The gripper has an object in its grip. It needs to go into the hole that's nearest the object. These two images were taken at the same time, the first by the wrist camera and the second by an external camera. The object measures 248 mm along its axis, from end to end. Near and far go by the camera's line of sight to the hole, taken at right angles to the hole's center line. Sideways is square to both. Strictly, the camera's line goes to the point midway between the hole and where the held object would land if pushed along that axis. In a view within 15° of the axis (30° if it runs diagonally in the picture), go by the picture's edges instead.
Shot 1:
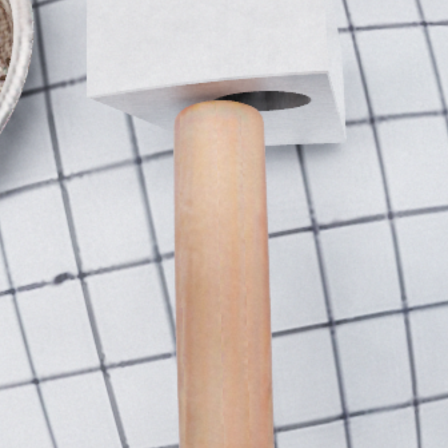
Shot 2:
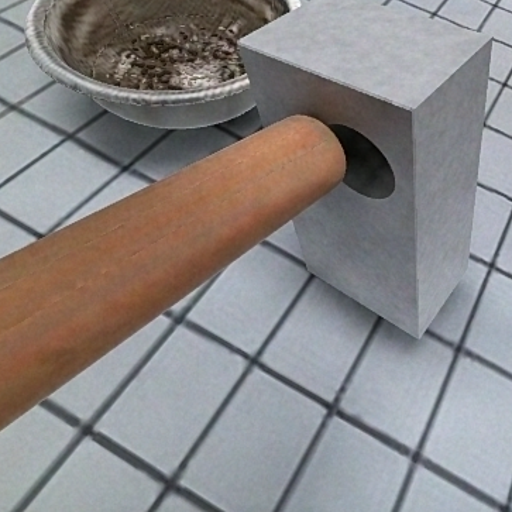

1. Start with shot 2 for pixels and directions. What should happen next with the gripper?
Tilt the object's tail end 6° toward the bottom of the picture and 11° away from the viewer, pivoting on its leading end. Shift the object 11.1 mm toward the bottom of the picture and 7.1 mm toward the viewer. Then slide it straight in.
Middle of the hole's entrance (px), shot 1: [261, 101]
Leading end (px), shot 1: [218, 113]
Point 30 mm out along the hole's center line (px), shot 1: [264, 198]
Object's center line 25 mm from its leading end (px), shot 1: [219, 190]
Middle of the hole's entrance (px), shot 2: [355, 162]
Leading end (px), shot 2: [316, 149]
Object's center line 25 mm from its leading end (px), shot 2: [257, 185]
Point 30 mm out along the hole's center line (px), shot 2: [287, 226]
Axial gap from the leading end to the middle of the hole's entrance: 3.1 mm
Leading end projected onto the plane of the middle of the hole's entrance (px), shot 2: [322, 144]
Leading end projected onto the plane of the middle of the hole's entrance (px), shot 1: [217, 104]
